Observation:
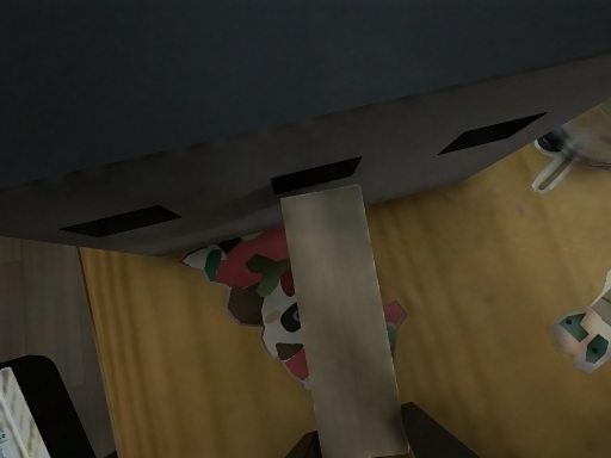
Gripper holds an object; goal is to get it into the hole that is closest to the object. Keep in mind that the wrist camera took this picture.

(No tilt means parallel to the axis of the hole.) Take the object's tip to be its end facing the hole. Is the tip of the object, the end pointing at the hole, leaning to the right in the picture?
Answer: Yes

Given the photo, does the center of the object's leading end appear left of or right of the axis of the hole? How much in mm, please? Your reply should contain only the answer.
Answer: 0 mm

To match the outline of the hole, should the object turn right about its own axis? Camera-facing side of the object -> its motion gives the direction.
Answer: Yes

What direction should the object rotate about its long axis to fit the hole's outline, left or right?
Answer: Right

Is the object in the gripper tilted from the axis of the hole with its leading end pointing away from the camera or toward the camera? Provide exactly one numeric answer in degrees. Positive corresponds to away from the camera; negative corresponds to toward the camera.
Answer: -3

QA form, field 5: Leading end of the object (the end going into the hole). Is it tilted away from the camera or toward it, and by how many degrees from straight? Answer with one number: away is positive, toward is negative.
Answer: -3°
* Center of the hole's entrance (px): (315, 177)
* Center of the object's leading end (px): (320, 194)
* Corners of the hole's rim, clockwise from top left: (270, 178), (363, 155), (351, 176), (274, 195)
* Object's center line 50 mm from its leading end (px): (348, 357)
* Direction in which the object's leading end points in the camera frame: [-0.16, -0.98, 0.08]
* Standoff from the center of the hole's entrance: 6 mm
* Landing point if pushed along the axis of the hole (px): (315, 176)
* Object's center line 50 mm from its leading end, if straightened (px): (365, 357)
